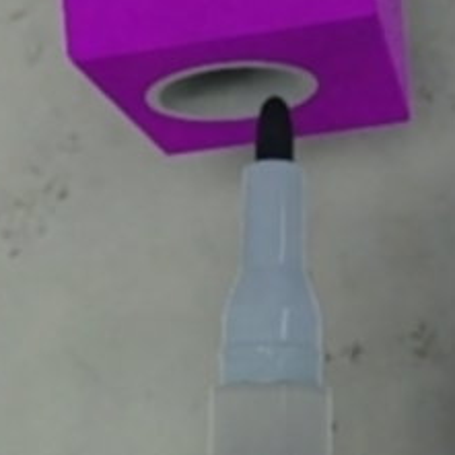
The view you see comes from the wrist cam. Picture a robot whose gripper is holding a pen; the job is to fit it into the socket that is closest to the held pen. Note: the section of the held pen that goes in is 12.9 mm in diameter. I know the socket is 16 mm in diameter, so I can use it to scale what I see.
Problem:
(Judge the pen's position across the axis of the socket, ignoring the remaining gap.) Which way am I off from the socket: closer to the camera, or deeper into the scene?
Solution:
Closer to the camera.
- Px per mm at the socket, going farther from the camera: 3.0
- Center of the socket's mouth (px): (231, 92)
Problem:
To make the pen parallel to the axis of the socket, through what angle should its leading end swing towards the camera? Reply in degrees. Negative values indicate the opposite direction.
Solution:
0
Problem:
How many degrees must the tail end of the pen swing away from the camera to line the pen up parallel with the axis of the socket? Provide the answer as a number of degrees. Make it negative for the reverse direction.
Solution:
0
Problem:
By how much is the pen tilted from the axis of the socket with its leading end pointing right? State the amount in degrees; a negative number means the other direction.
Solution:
+6
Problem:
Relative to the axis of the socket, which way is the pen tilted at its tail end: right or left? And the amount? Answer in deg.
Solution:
Left, 6°
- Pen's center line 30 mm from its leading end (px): (270, 378)
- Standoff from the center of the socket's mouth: 1.9 mm
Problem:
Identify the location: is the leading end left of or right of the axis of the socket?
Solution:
Right
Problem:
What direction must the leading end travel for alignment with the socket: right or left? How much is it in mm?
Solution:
Left, 4.6 mm
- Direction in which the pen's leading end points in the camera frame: [0.02, -1.00, -0.03]
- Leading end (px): (275, 96)
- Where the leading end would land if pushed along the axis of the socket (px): (273, 78)
